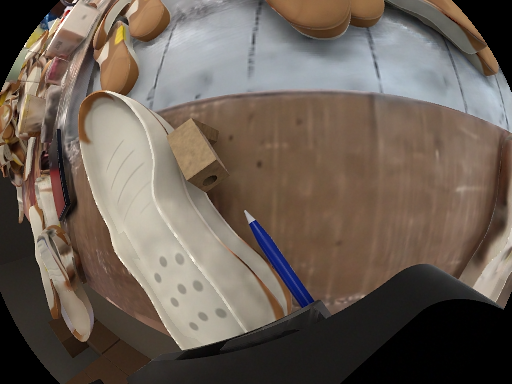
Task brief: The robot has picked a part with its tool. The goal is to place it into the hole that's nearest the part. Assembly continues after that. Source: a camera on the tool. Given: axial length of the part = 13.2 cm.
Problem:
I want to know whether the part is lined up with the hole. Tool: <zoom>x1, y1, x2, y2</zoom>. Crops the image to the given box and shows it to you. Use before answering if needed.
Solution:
<zoom>150, 160, 290, 300</zoom>
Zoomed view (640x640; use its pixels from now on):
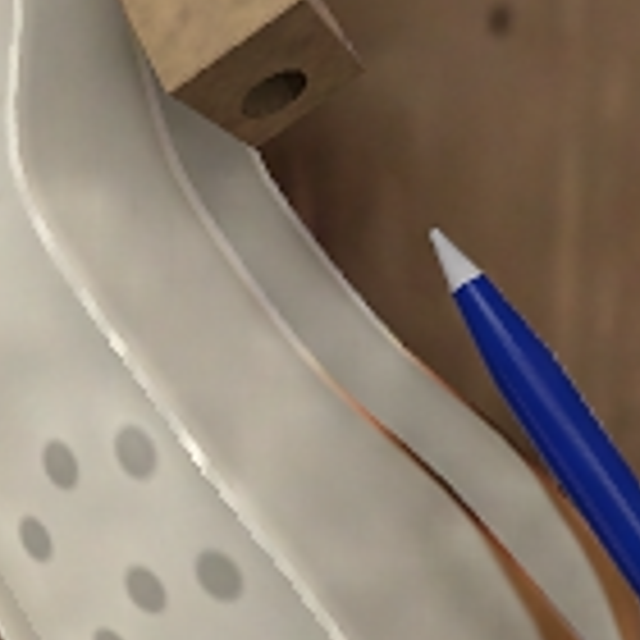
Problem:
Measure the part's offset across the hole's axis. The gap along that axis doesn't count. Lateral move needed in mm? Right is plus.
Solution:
-8.3 mm
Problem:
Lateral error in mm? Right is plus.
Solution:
8.3 mm
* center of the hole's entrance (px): (274, 94)
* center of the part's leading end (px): (433, 231)
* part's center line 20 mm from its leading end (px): (523, 368)
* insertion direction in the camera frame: [-0.54, -0.79, 0.30]
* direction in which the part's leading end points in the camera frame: [-0.54, -0.78, 0.31]
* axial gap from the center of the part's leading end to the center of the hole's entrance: 27.3 mm
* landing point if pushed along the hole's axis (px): (327, 63)
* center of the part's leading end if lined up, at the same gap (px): (376, 266)
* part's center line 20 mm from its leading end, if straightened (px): (523, 368)
